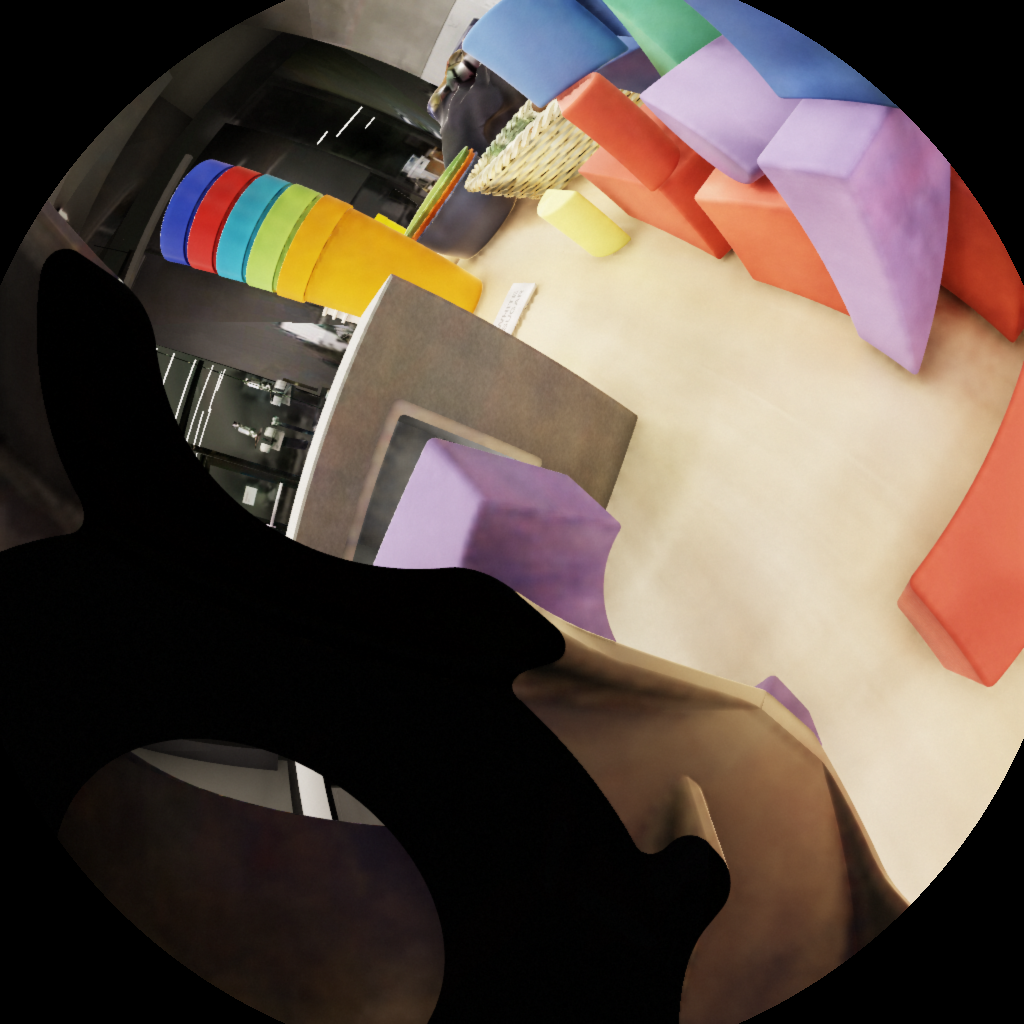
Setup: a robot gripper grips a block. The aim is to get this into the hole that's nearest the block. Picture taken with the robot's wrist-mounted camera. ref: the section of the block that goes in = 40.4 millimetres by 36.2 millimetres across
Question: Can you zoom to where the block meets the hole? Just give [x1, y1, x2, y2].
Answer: [170, 270, 590, 690]
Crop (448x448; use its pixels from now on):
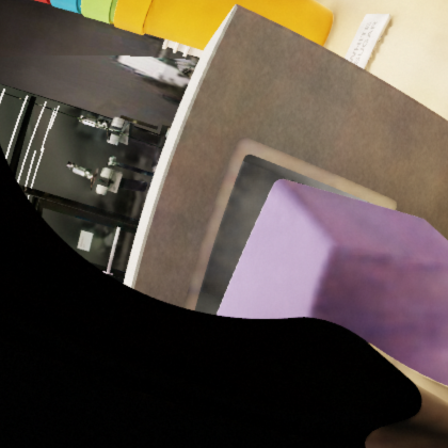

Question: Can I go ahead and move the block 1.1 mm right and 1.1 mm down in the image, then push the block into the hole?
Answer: No. Tilt the block's rear end 4° left and 23° up in the image, pivoting on its leading end. Twist it 4° clockwise, as seen from its rear end. Then make that move, and slide it straight in.

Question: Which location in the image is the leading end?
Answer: [312, 286]

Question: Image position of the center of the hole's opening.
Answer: [290, 269]

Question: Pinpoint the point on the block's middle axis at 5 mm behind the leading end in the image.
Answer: [324, 303]

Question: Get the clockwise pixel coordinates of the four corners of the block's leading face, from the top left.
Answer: [275, 174], [424, 216], [336, 353], [196, 358]

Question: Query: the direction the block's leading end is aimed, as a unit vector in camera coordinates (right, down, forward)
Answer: [-0.52, -0.60, 0.61]

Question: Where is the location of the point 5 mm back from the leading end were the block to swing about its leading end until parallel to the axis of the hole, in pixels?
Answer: [323, 294]
